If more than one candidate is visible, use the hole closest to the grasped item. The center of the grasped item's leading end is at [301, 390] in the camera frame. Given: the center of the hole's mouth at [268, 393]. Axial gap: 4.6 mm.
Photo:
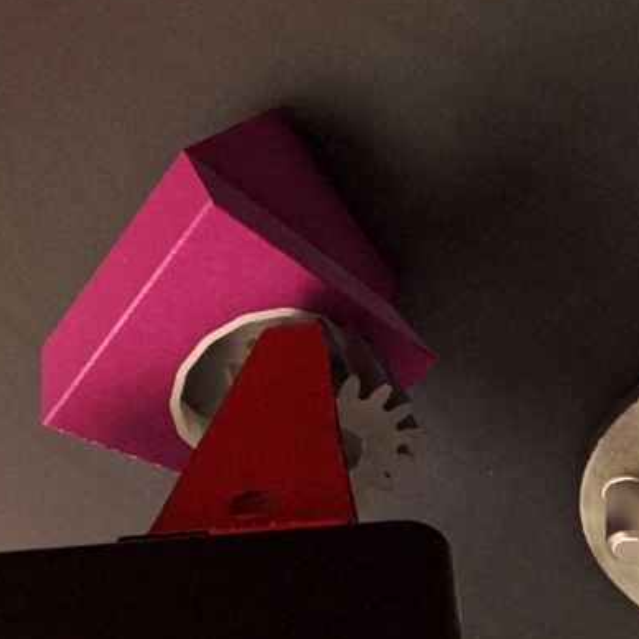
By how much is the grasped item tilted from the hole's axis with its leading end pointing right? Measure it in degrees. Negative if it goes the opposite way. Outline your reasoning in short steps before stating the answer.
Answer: Leading end at [301, 390]
10 mm back along its center line: [312, 414]
If it were straight, that would be at [314, 415]
The difference has a component of 1.8 px left
At about 4.17 px/mm, that's 1.8 / 4.17 = 0.4 mm
Its tail end leans asin(0.4 / 10) = 2° that way, so its leading end points right
So: 2

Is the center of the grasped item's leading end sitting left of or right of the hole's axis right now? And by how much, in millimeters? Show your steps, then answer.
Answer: Leading end at [301, 390], hole at [268, 393]
Gap along the axis ≈ 4.6 mm
Pushed straight in, it lands at [295, 380]
Its miss has a component of 30.2 px right
Scale that way ≈ 3.88 px/mm
Offset = 30.2 / 3.88 = 7.8 mm
So: right, 7.8 mm

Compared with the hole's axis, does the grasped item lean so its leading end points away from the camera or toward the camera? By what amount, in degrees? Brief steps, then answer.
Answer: Leading end at [301, 390]
10 mm back along its center line: [312, 414]
If it were straight, that would be at [314, 415]
The difference has a component of 2.1 px toward the camera
At about 2.94 px/mm, that's 2.1 / 2.94 = 0.7 mm
Its tail end leans asin(0.7 / 10) = 4° that way, so its leading end points away from the camera
So: away, 4°
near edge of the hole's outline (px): [234, 328]
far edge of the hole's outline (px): [296, 446]
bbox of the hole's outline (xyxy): [180, 316, 350, 458]
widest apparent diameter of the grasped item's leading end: 168 px
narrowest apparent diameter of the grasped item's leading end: 130 px
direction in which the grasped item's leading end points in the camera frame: [-0.25, -0.54, 0.80]
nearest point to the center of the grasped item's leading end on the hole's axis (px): [273, 404]
